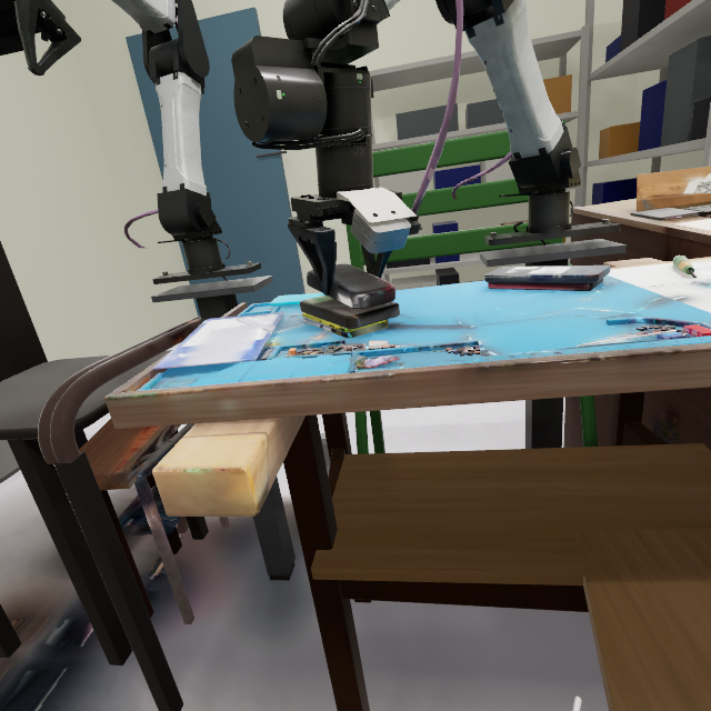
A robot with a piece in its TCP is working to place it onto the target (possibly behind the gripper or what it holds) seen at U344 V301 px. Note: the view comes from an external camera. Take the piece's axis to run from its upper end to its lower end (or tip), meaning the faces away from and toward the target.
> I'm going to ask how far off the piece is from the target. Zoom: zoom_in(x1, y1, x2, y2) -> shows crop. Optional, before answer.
zoom_in(270, 210, 450, 390)
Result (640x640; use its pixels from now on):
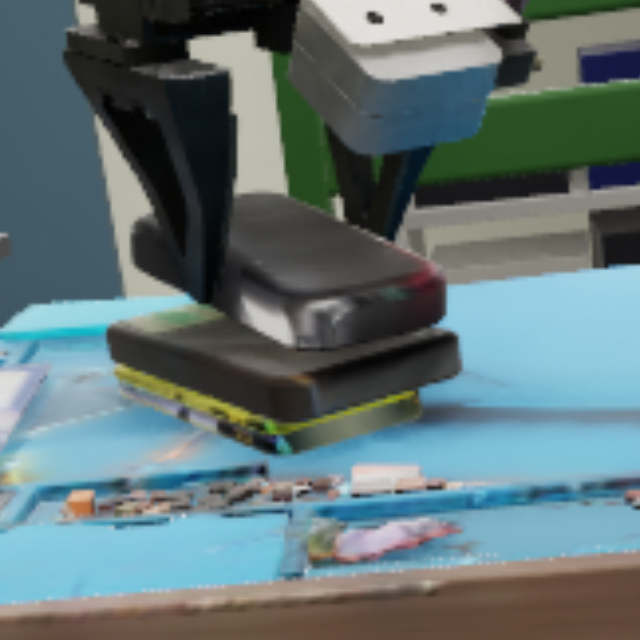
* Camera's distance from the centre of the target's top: 50.0 cm
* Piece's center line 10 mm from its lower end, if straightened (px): (275, 258)
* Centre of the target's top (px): (264, 326)
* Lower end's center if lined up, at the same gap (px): (259, 293)
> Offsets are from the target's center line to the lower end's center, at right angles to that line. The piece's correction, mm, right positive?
-6.5 mm
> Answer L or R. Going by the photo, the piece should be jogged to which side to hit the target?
L
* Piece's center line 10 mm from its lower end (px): (278, 259)
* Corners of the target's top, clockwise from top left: (97, 323), (250, 286), (461, 329), (283, 378)
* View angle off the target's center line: 78°
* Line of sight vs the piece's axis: 71°
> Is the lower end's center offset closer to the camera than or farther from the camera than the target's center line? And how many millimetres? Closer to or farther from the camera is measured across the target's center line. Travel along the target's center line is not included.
Can't tell exactly from this view: probably between 3.0 mm closer and 22.0 mm farther. A closer look or another angle would help.
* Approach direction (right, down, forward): [0.13, 0.94, 0.33]
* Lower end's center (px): (279, 288)
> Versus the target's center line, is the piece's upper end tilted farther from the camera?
No
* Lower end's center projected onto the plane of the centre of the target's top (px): (284, 321)
